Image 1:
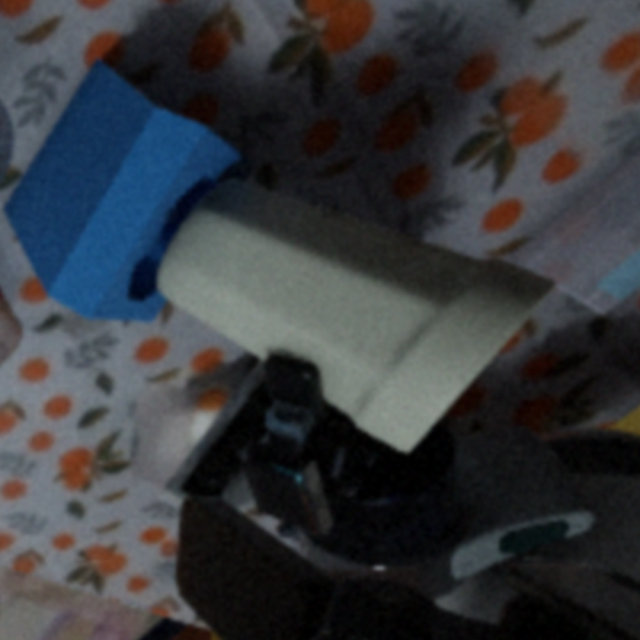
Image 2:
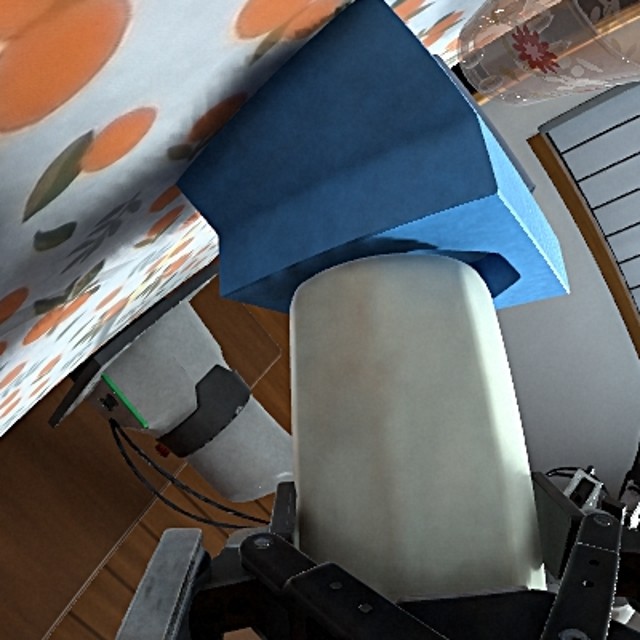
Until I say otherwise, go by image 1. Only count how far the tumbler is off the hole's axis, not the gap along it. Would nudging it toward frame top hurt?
Yes
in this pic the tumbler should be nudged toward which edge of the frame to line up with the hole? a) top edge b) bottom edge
b
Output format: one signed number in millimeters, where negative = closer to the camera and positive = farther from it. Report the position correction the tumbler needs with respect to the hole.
-17.3
